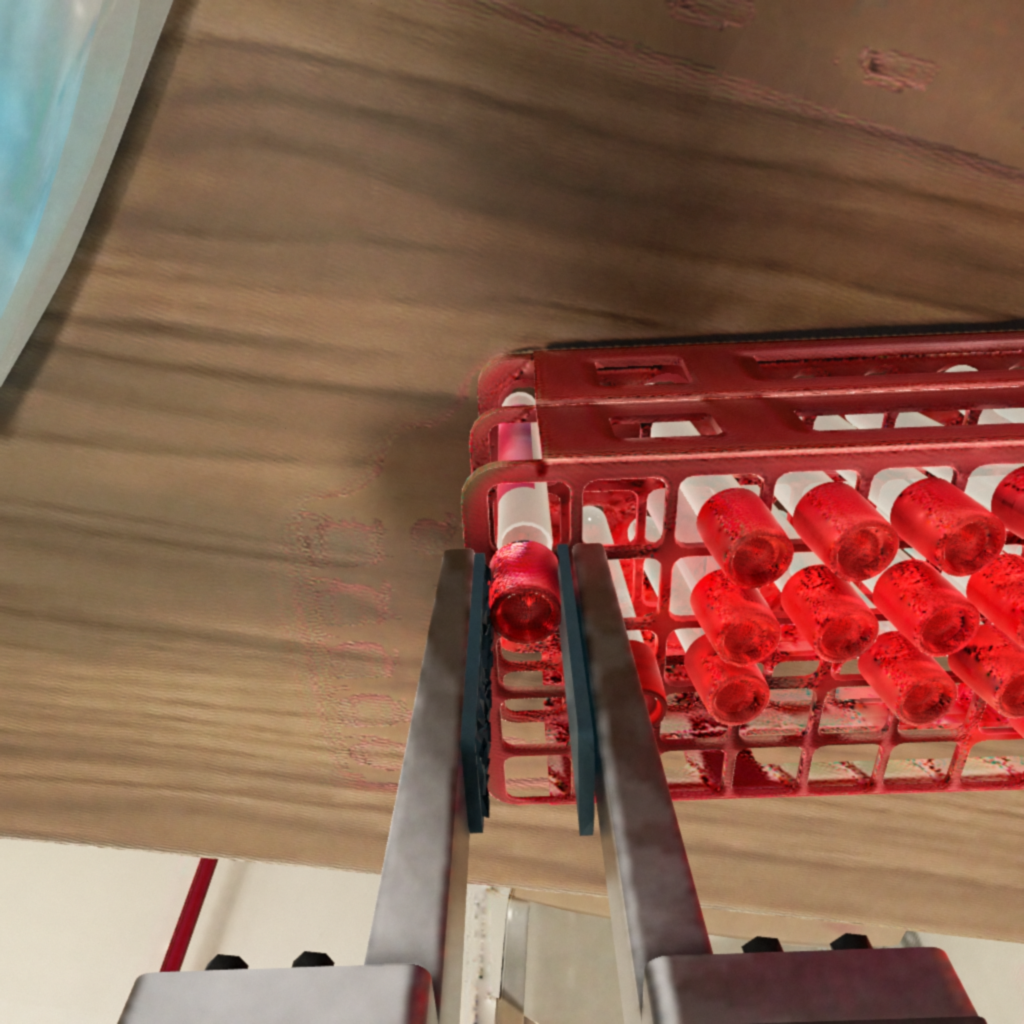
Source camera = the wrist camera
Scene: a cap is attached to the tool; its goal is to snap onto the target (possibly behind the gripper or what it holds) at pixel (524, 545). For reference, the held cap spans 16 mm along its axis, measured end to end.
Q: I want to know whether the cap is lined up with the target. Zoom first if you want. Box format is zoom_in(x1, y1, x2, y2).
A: zoom_in(450, 490, 600, 640)
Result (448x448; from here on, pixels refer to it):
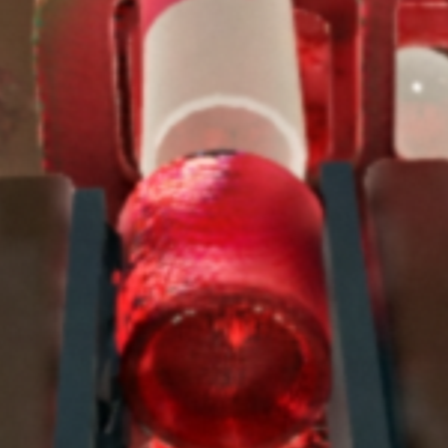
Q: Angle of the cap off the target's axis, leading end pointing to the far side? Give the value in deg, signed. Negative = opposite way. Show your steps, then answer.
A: If it were straight, the cap would be seen about 35° from end-on
It's seen about 33° from end-on
Its rear end leans 35 - 33 = 2° to the near side, so its leading end points to the far side
Answer: 2
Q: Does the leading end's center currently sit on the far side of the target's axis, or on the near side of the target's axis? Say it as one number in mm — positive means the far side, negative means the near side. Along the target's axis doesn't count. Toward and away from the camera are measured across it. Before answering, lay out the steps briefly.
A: Leading end at [222, 237], target at [223, 164]
Gap along the axis ≈ 1.5 mm
Pushed straight on, it lands at [221, 225]
Its miss has a component of 60.2 px to the far side
Scale that way ≈ 12.11 px/mm
Offset = 60.2 / 12.11 = 5.0 mm
Answer: 5.0
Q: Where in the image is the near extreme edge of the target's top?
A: [221, 93]
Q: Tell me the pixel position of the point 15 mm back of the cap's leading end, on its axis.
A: [226, 365]
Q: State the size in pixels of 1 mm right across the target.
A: 14.6
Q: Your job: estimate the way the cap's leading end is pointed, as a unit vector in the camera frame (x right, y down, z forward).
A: [-0.01, -0.48, 0.88]
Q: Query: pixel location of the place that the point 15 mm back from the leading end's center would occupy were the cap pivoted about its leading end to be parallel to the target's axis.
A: [226, 372]
